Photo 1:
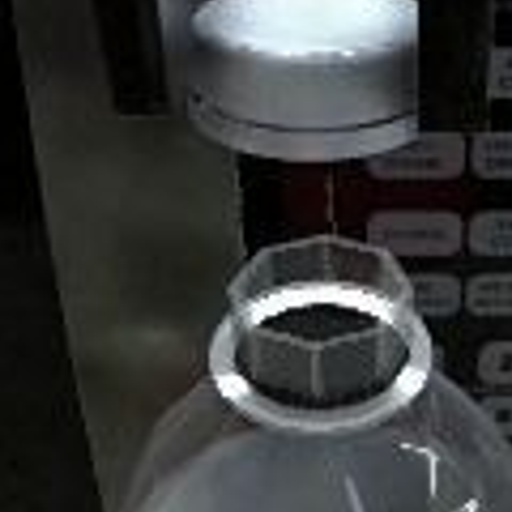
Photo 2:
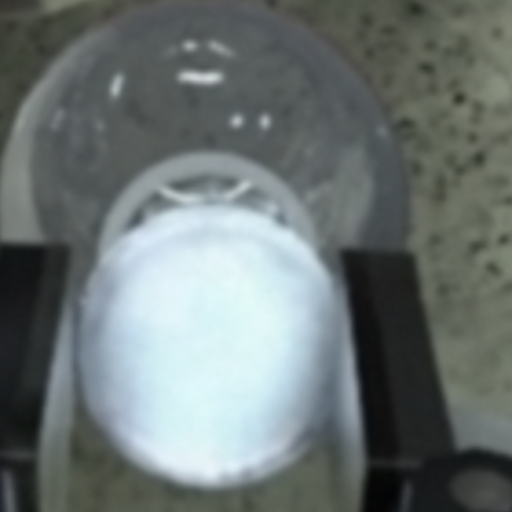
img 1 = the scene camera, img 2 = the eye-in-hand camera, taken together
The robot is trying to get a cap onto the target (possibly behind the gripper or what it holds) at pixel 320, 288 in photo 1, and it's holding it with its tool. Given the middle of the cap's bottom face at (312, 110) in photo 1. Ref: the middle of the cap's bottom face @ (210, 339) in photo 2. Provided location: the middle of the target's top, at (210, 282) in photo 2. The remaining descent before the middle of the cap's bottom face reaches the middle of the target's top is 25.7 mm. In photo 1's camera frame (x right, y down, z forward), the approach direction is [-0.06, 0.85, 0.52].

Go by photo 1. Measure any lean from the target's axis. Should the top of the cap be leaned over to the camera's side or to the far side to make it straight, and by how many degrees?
To the camera's side, 8 degrees.

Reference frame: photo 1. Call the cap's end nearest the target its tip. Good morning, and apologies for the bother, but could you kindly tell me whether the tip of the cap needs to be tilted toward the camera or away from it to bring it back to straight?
Away

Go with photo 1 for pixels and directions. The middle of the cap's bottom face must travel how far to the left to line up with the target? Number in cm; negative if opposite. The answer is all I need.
-0.02
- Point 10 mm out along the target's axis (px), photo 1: (317, 222)
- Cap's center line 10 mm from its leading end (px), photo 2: (210, 352)
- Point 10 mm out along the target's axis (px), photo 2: (210, 301)
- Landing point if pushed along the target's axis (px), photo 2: (209, 283)
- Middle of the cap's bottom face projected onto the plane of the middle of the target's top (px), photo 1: (318, 289)

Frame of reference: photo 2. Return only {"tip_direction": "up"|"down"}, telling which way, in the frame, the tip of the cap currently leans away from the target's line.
{"tip_direction": "down"}

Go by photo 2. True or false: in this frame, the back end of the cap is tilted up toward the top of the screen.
True
